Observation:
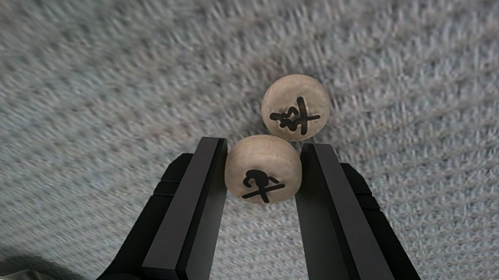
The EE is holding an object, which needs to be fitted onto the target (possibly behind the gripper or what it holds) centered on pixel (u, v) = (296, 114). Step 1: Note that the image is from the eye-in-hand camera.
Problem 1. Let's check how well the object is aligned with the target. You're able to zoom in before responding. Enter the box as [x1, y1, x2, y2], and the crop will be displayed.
[180, 0, 420, 240]
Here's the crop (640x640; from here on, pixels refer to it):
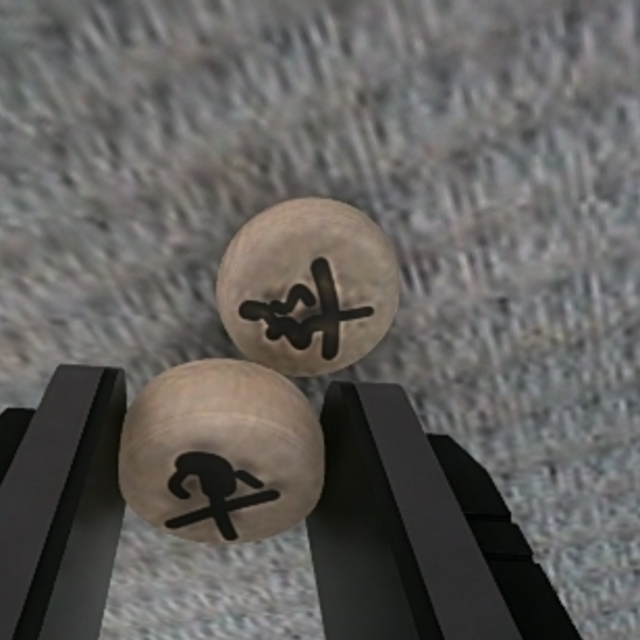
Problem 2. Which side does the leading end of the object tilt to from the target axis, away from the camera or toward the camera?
Toward
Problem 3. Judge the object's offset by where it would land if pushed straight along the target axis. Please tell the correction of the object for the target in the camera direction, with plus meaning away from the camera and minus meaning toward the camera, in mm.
-10 mm
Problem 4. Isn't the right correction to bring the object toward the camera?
Yes
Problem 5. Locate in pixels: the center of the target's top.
(310, 305)
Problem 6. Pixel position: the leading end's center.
(220, 424)
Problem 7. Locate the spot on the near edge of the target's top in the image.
(303, 217)
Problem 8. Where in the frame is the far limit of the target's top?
(315, 379)
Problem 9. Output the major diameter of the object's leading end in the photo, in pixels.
186 px
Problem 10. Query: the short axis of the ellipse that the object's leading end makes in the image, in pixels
128 px
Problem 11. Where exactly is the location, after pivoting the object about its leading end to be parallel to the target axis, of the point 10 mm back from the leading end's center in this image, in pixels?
(219, 477)
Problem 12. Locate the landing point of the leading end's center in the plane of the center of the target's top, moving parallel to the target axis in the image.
(221, 379)
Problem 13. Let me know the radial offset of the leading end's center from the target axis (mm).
17 mm
